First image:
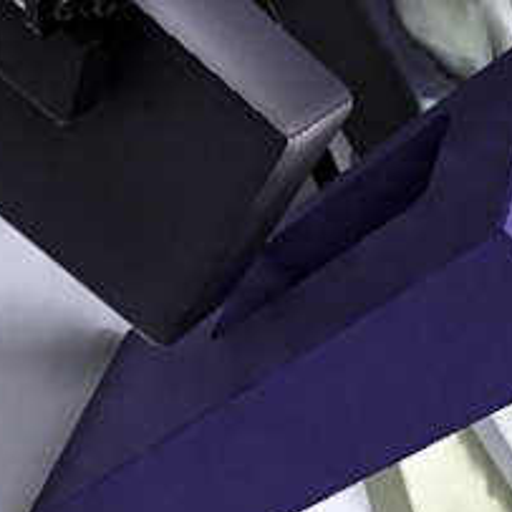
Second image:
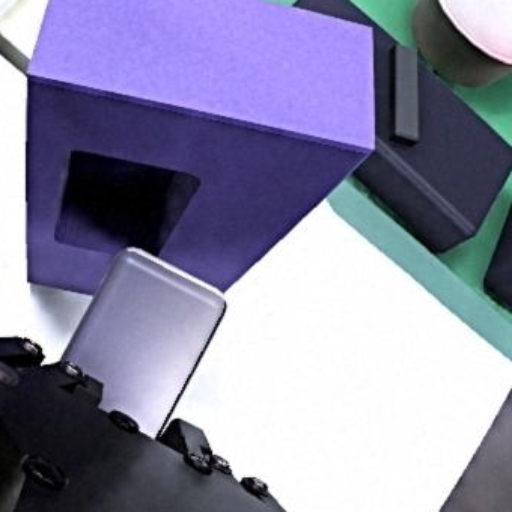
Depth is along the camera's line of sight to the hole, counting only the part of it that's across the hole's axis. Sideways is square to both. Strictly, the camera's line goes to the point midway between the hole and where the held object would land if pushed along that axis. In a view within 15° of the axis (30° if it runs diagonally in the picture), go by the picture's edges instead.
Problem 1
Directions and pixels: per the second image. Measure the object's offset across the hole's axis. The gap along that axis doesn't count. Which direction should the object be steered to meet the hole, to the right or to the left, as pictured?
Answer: It should be steered to the left.

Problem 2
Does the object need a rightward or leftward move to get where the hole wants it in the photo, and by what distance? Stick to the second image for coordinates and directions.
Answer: Leftward, 16 mm

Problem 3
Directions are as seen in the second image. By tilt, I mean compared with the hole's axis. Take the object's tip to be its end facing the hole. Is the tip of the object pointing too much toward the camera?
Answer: Yes

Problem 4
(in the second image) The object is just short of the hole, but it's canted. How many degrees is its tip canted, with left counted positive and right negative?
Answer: -18°
